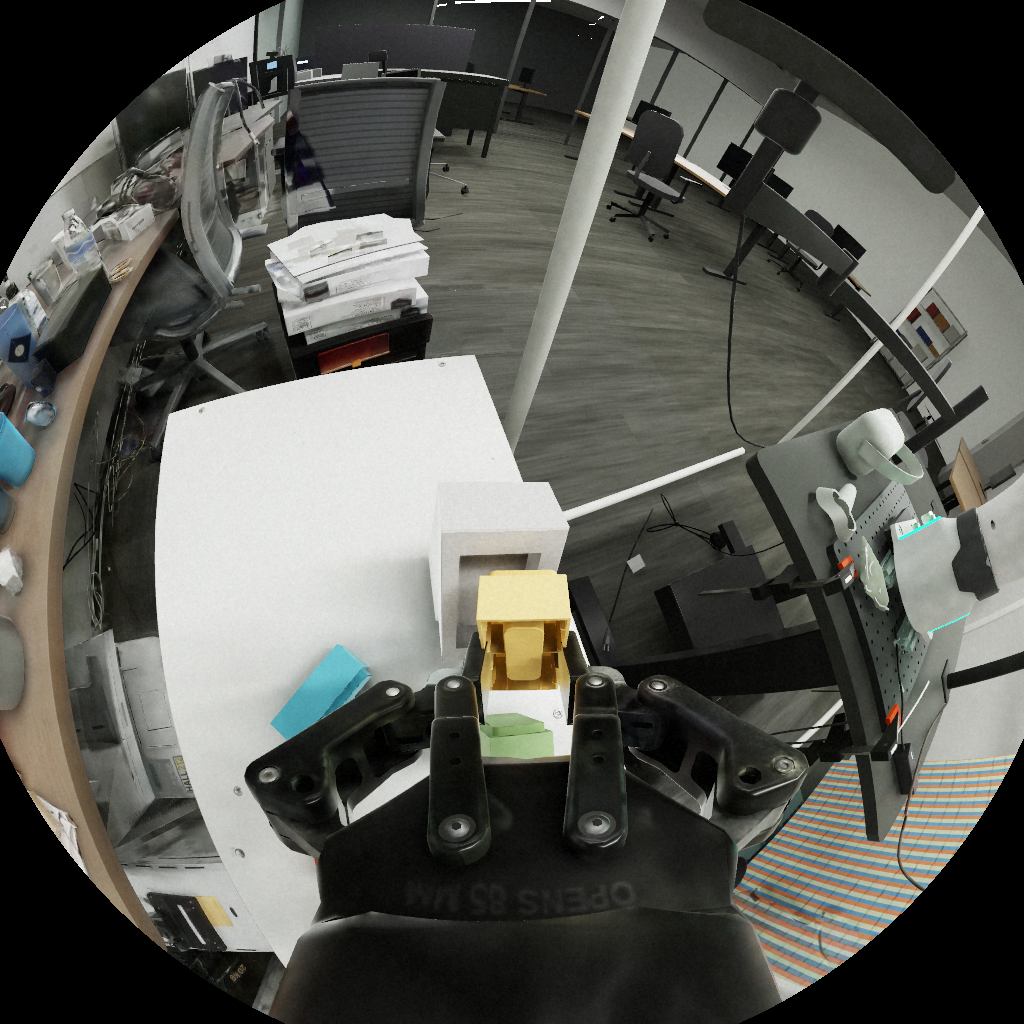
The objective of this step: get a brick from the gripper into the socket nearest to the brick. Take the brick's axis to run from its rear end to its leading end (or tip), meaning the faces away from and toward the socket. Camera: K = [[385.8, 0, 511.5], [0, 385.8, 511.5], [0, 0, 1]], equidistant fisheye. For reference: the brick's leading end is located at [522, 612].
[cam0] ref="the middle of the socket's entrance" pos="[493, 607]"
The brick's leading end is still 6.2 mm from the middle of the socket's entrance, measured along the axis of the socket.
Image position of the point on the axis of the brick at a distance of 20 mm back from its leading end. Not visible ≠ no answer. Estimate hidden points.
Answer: [523, 653]

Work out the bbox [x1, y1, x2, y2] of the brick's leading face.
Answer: [487, 568, 557, 644]

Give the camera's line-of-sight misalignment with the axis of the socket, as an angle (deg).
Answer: 52°

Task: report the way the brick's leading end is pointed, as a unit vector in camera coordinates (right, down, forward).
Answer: [0.00, -0.66, 0.75]

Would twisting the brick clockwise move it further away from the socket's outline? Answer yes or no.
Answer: No

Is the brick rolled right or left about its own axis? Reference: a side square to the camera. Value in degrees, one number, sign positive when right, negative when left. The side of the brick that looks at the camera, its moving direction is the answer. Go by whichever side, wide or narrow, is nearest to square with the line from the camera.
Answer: 0

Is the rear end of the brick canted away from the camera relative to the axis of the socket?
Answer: Yes

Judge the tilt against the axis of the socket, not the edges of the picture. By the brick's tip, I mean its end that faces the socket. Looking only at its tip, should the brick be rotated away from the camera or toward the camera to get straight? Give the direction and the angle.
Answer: Away from the camera, 2°
